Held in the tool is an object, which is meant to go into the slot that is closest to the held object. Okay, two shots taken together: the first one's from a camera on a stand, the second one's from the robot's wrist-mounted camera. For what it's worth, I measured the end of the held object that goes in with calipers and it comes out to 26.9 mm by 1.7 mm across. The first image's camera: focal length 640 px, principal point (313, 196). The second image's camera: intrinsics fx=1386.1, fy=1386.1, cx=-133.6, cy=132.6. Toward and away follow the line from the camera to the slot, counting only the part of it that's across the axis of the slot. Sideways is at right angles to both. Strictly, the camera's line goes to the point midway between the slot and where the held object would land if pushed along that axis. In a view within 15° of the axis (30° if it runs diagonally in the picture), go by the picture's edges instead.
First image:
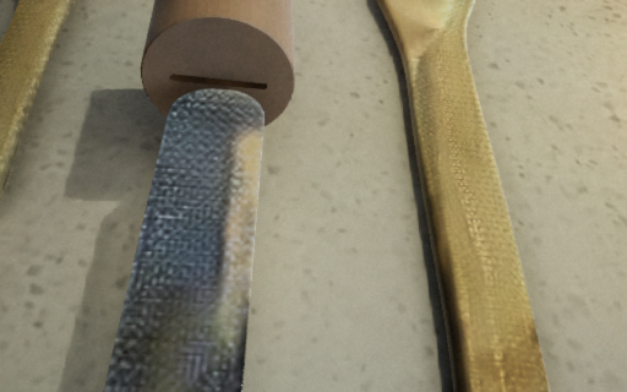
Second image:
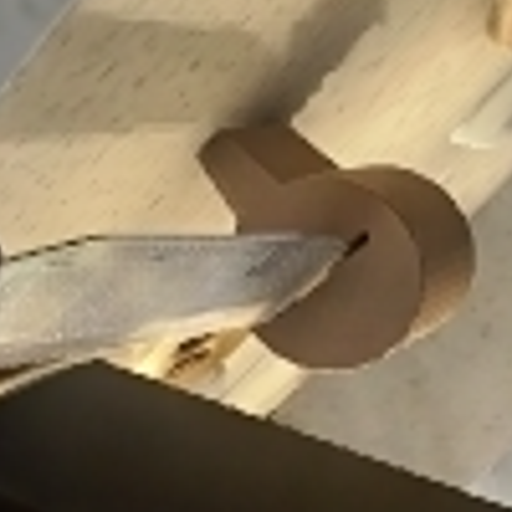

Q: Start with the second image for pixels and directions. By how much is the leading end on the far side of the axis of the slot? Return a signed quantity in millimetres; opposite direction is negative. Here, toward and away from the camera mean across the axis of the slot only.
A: 0.3
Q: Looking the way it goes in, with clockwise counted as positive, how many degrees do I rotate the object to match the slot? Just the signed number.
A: +6
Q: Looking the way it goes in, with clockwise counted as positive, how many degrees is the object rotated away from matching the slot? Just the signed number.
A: -6
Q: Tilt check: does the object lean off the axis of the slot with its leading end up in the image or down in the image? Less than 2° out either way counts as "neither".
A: Down
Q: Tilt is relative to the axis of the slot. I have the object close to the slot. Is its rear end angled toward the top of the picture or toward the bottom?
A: Top
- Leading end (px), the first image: (219, 89)
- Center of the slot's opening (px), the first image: (218, 82)
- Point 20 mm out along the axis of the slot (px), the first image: (214, 130)
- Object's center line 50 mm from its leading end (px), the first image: (202, 235)
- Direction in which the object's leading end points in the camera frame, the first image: [-0.01, -0.78, 0.62]
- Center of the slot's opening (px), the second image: (321, 274)
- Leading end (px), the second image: (315, 276)
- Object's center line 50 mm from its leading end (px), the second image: (225, 294)
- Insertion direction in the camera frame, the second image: [0.59, -0.03, 0.81]
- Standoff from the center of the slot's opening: 3.3 mm
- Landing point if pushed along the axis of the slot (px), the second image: (319, 274)
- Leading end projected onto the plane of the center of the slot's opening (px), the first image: (219, 82)
